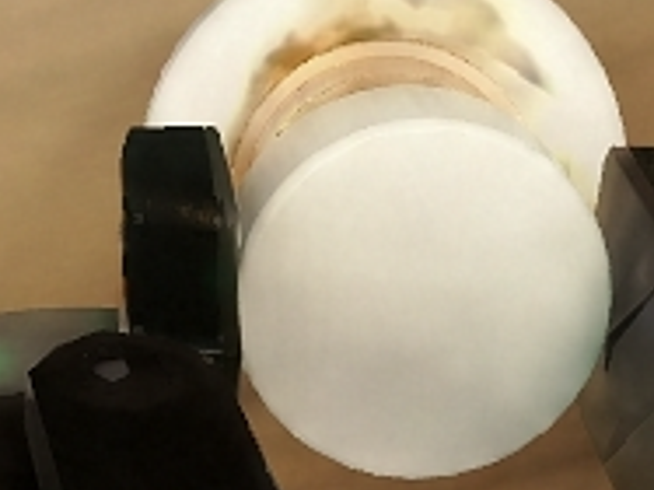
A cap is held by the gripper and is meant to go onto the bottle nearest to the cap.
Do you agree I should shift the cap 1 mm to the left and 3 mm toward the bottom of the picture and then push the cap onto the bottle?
No. That move goes the wrong way. Swing the cap's rear end 6° to the left and 6° toward the top of the picture, pivoting on its leading end. Move the cap 1 mm to the left and 3 mm toward the top of the picture. Then guide it straight on.
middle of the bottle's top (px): (390, 209)
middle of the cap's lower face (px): (400, 263)
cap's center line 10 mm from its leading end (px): (420, 299)
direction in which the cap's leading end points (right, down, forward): [0.04, -0.26, 0.96]

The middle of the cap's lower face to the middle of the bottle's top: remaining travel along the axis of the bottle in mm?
Can't tell exactly from nearly end-on: probably 0 to 17 mm. A look from the side would settle it.
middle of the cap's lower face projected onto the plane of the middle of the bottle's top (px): (396, 247)
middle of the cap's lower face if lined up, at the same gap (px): (394, 223)
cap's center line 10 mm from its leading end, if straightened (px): (405, 284)
